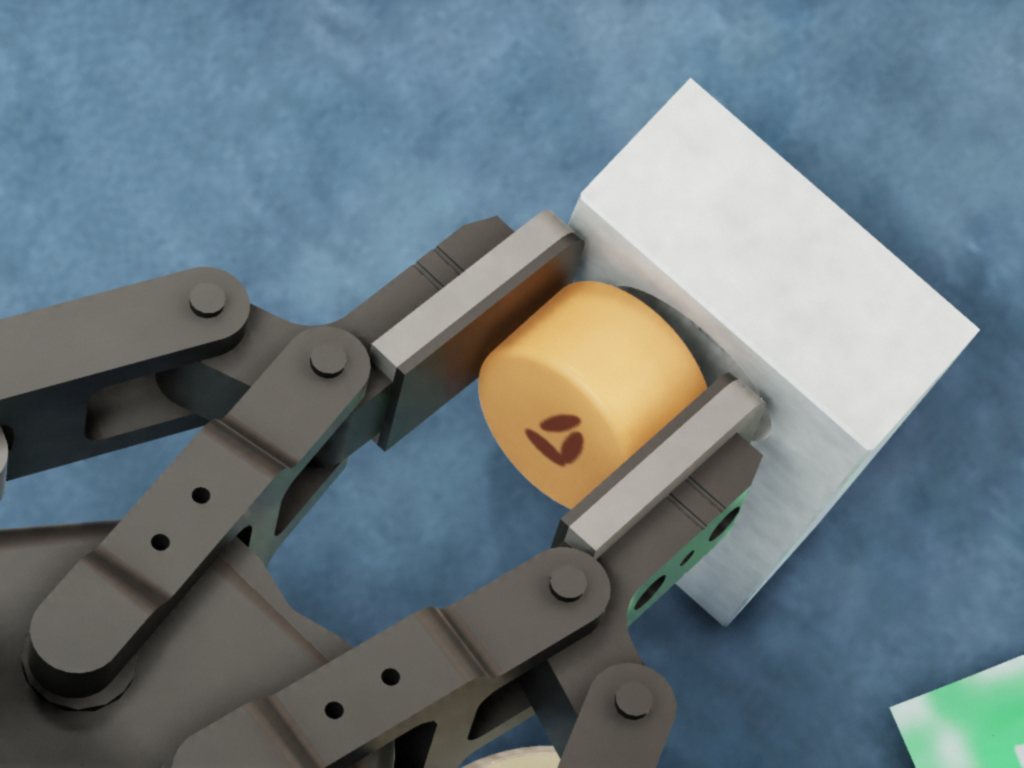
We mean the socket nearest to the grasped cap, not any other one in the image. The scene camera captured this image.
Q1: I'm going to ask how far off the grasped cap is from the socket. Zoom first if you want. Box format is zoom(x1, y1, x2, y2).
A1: zoom(480, 50, 910, 480)
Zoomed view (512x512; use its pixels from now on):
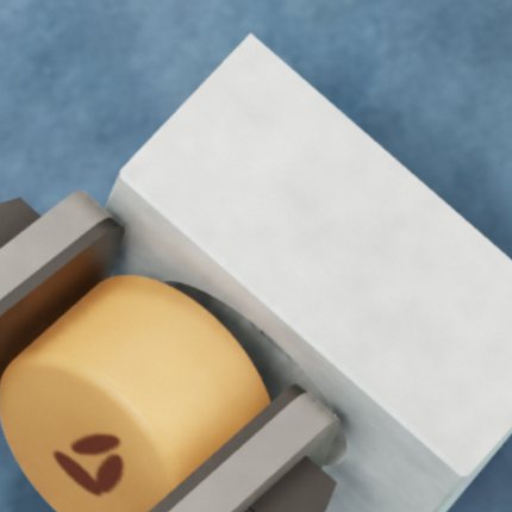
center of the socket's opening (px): [247, 374]
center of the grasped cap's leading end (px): [179, 376]
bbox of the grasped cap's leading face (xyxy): [83, 273, 277, 477]
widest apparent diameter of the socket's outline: 258 px
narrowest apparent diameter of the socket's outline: 83 px
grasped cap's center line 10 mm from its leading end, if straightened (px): [126, 434]
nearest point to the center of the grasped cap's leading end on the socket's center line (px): [213, 410]
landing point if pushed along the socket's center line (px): [212, 340]
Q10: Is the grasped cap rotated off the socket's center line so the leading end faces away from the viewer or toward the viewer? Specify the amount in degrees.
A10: 15 deg away
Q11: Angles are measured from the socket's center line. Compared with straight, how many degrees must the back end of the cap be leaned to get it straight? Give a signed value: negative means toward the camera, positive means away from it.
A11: +15°
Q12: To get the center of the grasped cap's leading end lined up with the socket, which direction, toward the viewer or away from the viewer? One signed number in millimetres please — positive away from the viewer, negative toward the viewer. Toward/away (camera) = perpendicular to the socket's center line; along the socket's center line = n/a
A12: 0.5
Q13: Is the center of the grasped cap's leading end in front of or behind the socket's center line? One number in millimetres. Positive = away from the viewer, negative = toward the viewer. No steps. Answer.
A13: -0.5
